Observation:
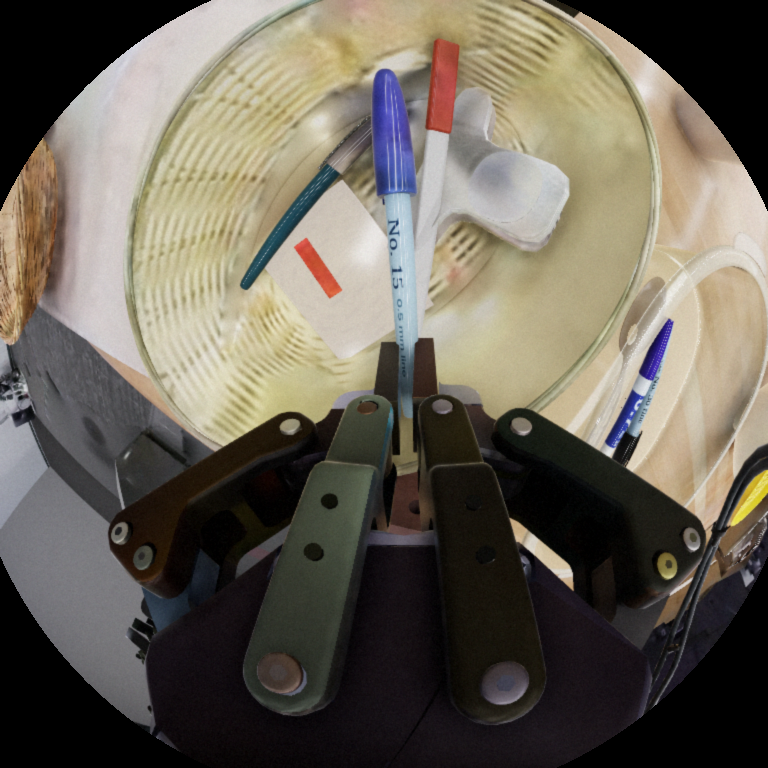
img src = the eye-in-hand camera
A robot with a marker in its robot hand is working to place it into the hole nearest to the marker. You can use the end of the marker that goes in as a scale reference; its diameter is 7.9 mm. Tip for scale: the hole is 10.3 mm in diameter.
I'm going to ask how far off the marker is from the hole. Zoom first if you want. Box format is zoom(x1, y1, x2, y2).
zoom(290, 320, 520, 550)
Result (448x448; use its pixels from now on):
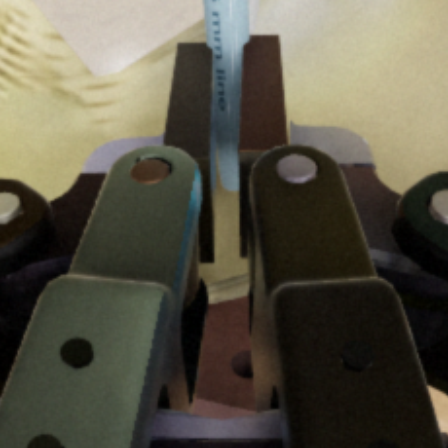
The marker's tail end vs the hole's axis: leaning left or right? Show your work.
Leading end at (234, 186)
30 mm back along its center line: (229, 51)
If it were straight, that would be at (242, 55)
The difference has a component of 13.9 px left
At about 5.31 px/mm, that's 13.9 / 5.31 = 2.6 mm
Its tail end leans asin(2.6 / 30) = 5° that way, so its leading end points right
So: left
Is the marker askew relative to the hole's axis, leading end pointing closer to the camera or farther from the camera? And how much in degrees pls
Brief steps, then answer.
Leading end at (234, 186)
30 mm back along its center line: (229, 51)
If it were straight, that would be at (242, 55)
The difference has a component of 3.8 px farther from the camera
At about 2.07 px/mm, that's 3.8 / 2.07 = 1.8 mm
Its tail end leans asin(1.8 / 30) = 3° that way, so its leading end points closer to the camera
So: 3° closer
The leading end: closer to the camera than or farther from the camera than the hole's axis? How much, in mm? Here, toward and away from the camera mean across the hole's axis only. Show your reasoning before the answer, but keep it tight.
Leading end at (234, 186), hole at (248, 364)
Gap along the axis ≈ 66.4 mm
Pushed straight in, it lands at (220, 368)
Its miss has a component of 7.3 px closer to the camera
Scale that way ≈ 2.72 px/mm
Offset = 7.3 / 2.72 = 2.7 mm
So: 2.7 mm closer
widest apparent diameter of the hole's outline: 35 px
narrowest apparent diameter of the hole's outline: 28 px
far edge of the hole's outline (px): (249, 350)
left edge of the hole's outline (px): (230, 362)
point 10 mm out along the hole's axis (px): (251, 344)
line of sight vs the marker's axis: 58°
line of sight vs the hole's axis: 36°
